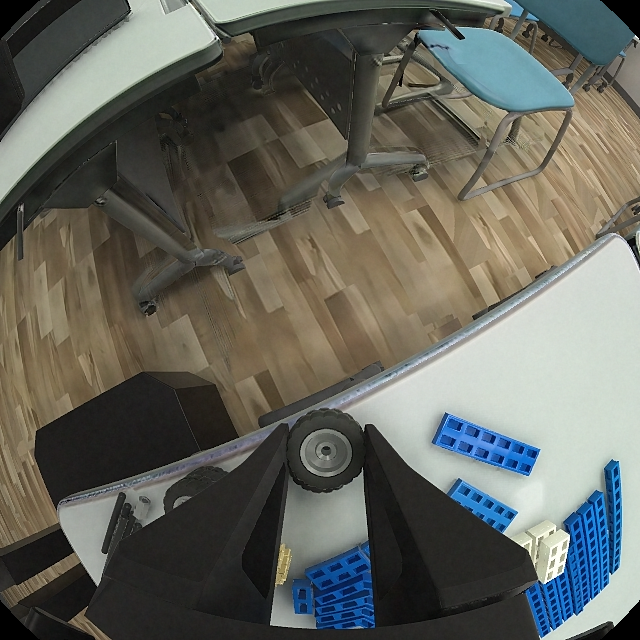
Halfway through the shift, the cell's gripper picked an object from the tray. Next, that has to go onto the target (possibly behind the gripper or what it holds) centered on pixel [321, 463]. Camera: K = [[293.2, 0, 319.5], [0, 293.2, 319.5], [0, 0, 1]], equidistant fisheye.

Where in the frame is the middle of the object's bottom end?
(326, 443)
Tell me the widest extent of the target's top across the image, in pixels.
70
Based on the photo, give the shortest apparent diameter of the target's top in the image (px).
64
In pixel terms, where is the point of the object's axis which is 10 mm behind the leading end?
(326, 450)
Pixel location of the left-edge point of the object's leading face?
(289, 438)
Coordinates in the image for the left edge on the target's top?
(285, 458)
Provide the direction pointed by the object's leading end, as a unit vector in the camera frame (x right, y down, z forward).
[0.04, 0.14, 0.99]
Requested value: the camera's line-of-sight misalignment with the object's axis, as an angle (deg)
16
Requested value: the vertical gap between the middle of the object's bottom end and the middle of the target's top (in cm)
0.23
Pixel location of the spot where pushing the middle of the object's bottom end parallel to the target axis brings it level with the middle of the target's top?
(326, 441)
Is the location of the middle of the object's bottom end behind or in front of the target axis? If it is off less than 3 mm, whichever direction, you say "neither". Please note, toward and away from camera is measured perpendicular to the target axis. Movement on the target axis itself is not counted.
In front
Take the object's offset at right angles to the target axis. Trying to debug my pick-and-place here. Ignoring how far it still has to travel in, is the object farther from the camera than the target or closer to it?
Closer
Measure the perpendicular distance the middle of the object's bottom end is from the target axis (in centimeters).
0.98
